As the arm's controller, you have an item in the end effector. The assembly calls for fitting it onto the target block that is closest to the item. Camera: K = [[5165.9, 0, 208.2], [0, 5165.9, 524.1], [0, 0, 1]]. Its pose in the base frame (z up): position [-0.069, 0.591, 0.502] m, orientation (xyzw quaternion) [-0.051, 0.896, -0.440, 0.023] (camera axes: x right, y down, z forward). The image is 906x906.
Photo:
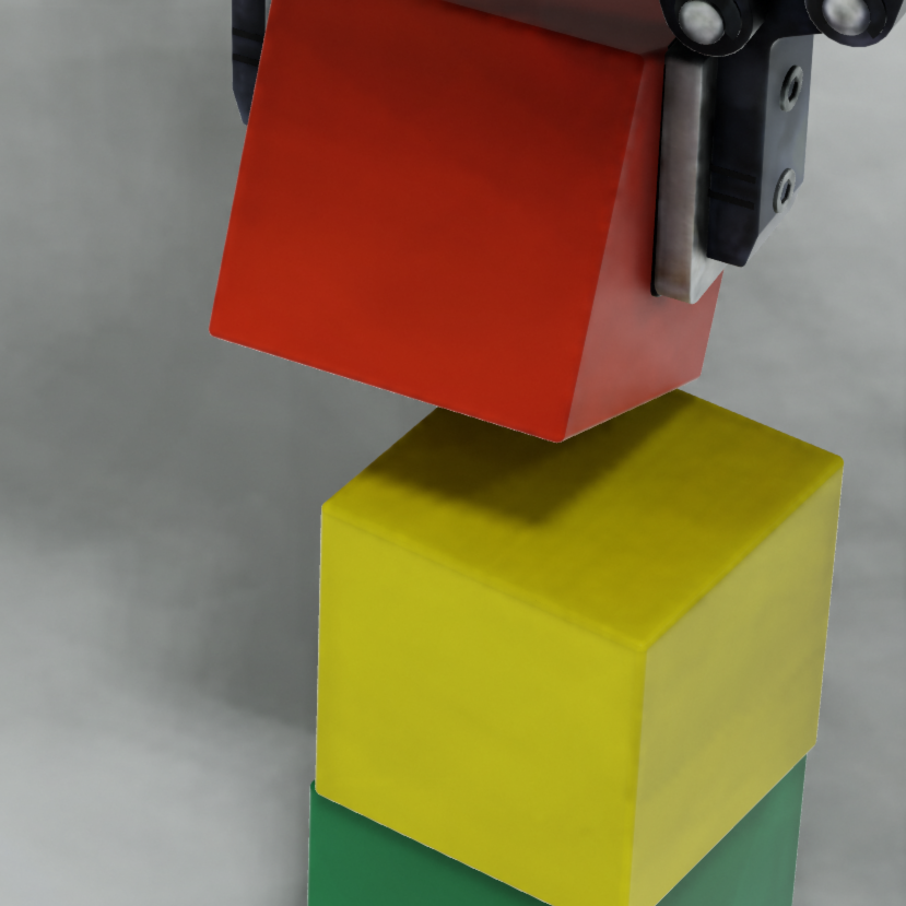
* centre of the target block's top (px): [584, 479]
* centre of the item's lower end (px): [457, 359]
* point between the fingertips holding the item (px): [509, 225]
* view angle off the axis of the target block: 53°
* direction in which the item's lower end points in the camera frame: [-0.18, 0.94, 0.29]
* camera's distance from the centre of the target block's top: 66.8 cm
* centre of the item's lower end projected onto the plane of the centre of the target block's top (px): [453, 450]
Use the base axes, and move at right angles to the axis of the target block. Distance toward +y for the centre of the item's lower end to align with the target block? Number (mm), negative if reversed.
4.2
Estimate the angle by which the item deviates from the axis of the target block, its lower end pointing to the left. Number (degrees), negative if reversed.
9
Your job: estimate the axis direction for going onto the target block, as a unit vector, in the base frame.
[0.00, 0.00, -1.00]
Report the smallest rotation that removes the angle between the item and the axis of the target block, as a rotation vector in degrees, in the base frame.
[-21, 8, 0]
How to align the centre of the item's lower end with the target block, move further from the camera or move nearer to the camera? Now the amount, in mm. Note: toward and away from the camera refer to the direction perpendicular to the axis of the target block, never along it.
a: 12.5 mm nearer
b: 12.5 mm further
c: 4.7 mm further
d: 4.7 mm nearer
d
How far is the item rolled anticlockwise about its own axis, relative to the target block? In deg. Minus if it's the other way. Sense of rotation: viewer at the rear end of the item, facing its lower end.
8
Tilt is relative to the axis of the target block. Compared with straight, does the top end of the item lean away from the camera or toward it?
away
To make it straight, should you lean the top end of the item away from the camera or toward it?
toward
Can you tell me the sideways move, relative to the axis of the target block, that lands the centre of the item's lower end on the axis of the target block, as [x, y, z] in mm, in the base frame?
[-17.2, 4.2, 0.0]
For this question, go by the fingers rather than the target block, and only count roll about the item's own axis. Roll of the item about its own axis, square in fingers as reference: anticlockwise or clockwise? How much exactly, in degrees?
anticlockwise, 1°
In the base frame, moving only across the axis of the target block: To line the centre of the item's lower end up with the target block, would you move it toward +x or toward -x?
-x
